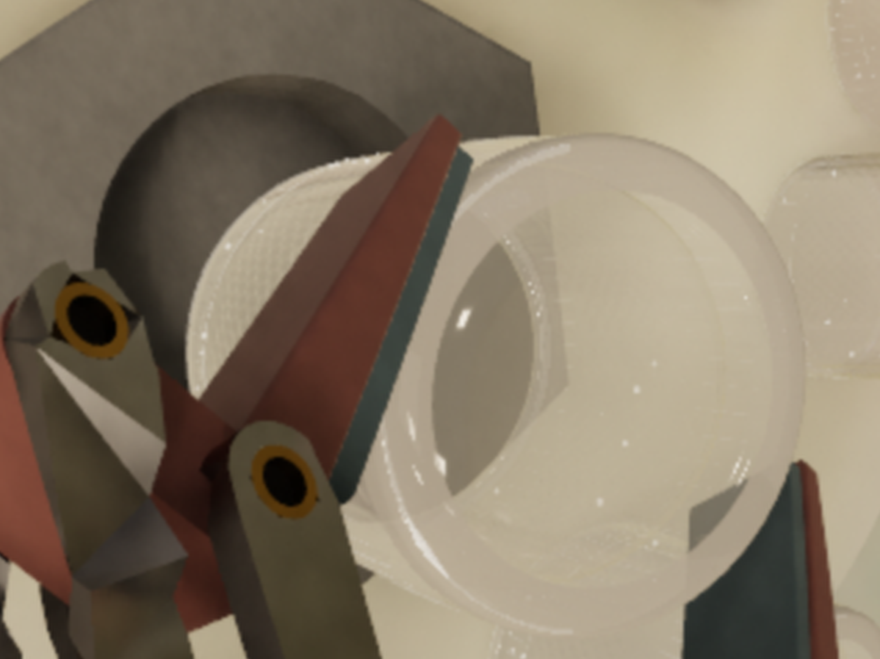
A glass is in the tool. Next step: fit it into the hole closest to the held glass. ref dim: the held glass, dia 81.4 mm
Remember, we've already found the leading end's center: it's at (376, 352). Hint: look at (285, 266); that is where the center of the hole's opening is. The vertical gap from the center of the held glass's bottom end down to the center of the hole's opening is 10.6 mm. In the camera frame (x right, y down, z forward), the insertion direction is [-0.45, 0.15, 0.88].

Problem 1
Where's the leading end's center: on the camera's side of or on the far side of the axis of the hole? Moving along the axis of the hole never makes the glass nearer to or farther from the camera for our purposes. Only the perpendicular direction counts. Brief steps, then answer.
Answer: Leading end at (376, 352), hole at (285, 266)
Gap along the axis ≈ 10.6 mm
Pushed straight in, it lands at (355, 347)
Its miss has a component of 82.9 px away from the camera
Scale that way ≈ 4.3 px/mm
Offset = 82.9 / 4.3 = 19.3 mm
Answer: Far side
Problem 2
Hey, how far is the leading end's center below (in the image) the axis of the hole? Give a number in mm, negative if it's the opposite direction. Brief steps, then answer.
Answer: Leading end at (376, 352), hole at (285, 266)
Gap along the axis ≈ 10.6 mm
Pushed straight in, it lands at (355, 347)
Its miss has a component of 67.7 px down in the image
Scale that way ≈ 4.61 px/mm
Offset = 67.7 / 4.61 = 14.7 mm
Answer: 14.7
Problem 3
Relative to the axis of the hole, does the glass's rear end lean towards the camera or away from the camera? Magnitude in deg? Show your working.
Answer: Leading end at (376, 352)
50 mm back along its center line: (479, 371)
If it were straight, that would be at (504, 379)
The difference has a component of 24.6 px towards the camera
At about 5.06 px/mm, that's 24.6 / 5.06 = 4.9 mm
Its rear end leans asin(4.9 / 50) = 6° that way, so its leading end points away from the camera
Answer: Towards, 6 degrees
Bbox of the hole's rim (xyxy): [94, 75, 453, 455]
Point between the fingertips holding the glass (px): (600, 317)
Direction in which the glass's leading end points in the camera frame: [-0.37, 0.19, 0.91]
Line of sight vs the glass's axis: 20 degrees
